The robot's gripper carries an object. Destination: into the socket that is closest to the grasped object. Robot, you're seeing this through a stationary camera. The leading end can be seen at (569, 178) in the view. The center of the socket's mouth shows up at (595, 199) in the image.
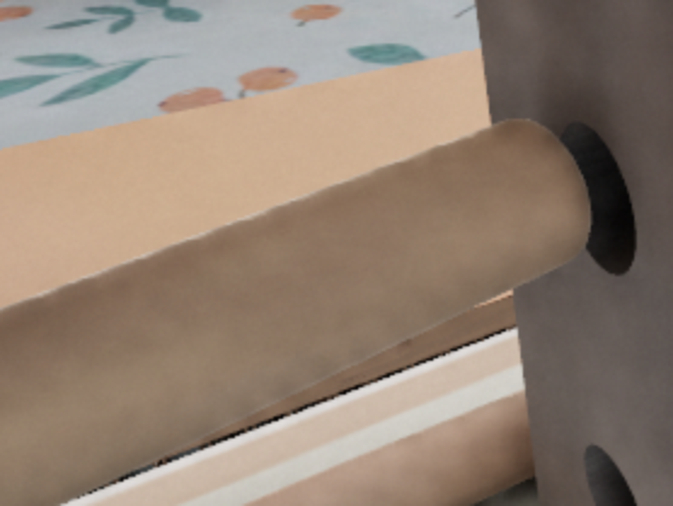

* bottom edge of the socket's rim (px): (619, 275)
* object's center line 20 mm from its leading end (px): (399, 250)
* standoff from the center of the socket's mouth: 1.7 mm
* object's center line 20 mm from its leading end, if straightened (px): (389, 231)
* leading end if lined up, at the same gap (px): (581, 204)
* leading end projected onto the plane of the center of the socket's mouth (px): (583, 174)
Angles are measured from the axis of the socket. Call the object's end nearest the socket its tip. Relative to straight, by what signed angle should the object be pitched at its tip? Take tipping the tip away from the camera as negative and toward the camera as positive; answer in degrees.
+2.2°
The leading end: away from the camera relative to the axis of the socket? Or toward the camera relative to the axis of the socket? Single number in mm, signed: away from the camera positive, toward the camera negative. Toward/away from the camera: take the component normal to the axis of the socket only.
0.9
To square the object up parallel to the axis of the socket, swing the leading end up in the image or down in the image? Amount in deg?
6.0° down
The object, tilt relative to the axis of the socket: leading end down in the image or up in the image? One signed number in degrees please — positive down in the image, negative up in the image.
-6.0
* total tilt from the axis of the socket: 6.4°
